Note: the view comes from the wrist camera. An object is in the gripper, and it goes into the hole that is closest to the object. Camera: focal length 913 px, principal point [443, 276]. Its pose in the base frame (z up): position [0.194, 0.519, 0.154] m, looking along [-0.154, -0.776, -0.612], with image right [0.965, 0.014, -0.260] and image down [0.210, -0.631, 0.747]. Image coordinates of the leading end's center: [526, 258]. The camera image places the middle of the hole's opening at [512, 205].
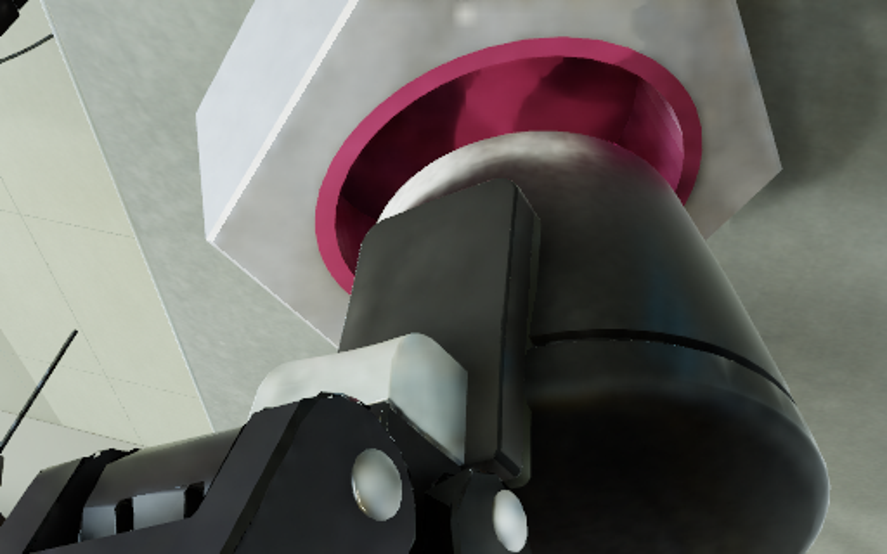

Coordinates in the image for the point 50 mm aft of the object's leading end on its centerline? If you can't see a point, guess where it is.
[577, 543]
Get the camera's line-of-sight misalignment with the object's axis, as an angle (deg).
44 degrees
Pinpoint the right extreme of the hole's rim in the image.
[683, 139]
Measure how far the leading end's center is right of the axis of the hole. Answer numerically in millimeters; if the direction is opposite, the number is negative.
-1.0
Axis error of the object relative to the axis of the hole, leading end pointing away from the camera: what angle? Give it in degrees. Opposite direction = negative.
+9
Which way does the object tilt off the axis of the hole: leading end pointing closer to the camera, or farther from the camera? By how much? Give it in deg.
Farther, 9 degrees
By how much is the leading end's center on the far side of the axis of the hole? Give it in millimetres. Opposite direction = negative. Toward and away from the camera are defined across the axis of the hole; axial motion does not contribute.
+3.5
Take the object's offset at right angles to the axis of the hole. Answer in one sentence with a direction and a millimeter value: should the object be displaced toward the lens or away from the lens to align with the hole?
It should be displaced 3.5 mm toward the lens.
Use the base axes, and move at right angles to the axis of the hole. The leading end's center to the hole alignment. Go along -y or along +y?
+y
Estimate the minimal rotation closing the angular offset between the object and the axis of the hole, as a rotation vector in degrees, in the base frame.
[5, 9, -3]
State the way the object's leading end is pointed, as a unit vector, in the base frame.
[-0.31, -0.12, -0.94]
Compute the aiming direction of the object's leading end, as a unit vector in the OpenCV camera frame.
[-0.06, -0.70, 0.72]
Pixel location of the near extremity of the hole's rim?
[463, 74]
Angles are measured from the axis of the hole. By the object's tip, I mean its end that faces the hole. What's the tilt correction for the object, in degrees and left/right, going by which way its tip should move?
7° left
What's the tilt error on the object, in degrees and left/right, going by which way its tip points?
7° right
